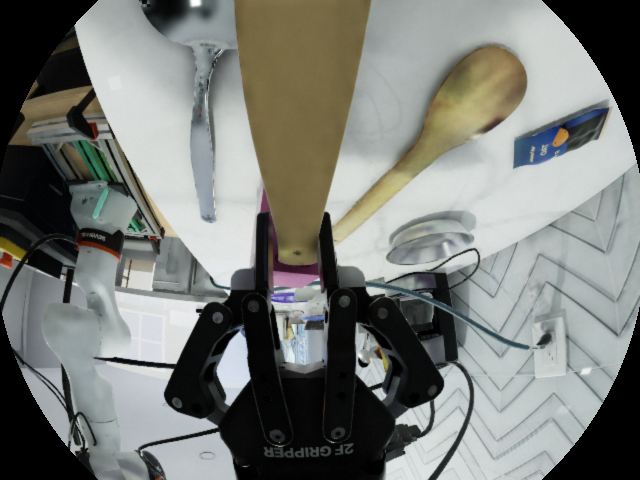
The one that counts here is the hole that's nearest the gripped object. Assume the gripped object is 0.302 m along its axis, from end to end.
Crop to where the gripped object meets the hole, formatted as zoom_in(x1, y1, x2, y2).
zoom_in(220, 140, 410, 330)
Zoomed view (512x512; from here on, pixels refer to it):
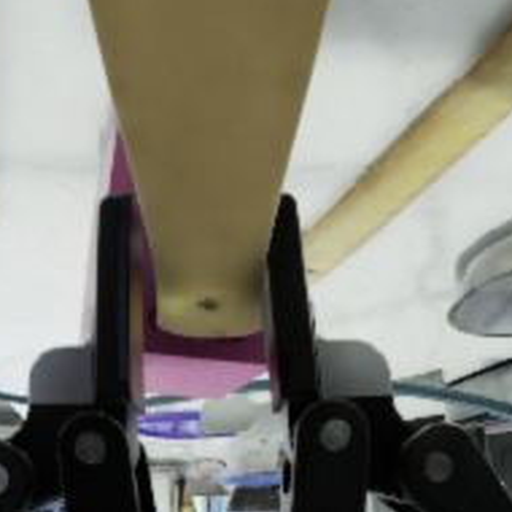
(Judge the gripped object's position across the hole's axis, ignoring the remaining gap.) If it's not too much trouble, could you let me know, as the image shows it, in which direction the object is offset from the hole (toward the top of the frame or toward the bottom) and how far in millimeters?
Toward the bottom of the frame, 3.9 mm
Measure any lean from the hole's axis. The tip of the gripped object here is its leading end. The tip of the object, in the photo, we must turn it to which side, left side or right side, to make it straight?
left
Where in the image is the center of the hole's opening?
[200, 323]
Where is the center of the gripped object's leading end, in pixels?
[210, 326]
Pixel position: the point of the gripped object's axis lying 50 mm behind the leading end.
[209, 239]
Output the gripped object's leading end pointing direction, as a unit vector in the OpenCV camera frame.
[-0.08, 0.37, 0.92]
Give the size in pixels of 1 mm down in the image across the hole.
3.6
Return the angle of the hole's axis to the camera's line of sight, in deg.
24 deg
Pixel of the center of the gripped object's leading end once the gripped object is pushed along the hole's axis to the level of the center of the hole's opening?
[199, 337]
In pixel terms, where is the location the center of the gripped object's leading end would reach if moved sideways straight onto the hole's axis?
[211, 311]
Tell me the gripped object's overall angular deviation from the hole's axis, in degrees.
18 deg
